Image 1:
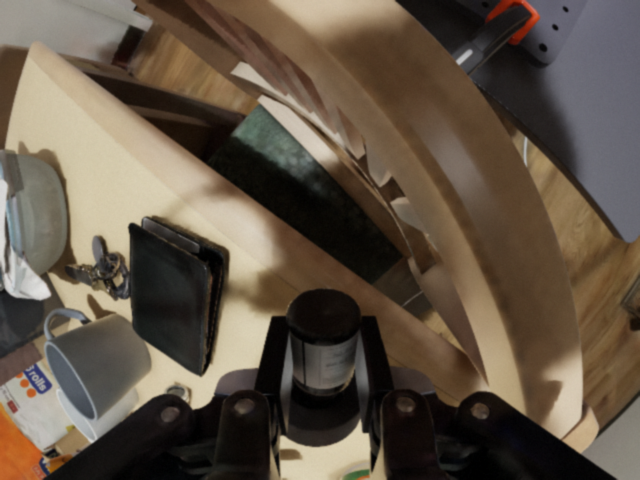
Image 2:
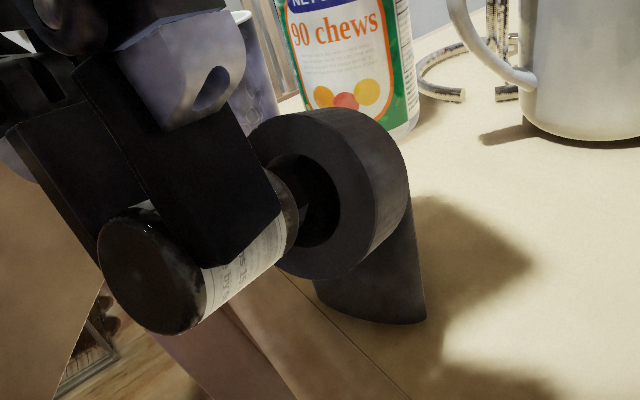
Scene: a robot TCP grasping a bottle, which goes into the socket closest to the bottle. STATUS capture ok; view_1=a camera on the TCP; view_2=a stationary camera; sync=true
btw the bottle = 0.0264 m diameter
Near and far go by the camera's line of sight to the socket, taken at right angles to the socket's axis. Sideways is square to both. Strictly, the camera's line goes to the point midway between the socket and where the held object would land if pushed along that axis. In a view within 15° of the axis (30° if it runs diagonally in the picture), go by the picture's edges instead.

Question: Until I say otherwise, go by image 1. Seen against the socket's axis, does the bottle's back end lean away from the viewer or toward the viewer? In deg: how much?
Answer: 4° away
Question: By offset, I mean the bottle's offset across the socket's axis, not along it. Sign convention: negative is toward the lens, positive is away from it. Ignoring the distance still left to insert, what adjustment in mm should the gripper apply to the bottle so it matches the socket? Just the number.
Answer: 2.3
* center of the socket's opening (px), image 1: [316, 382]
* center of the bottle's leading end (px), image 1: [321, 383]
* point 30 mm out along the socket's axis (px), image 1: [316, 345]
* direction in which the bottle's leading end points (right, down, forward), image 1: [-0.01, 0.87, 0.49]
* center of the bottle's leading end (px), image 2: [279, 199]
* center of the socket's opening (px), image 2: [296, 201]
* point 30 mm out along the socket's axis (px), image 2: [221, 238]
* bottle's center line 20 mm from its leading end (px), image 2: [231, 226]
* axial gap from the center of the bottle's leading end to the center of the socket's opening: 3.8 mm
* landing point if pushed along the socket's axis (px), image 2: [287, 195]
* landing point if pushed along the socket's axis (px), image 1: [321, 387]
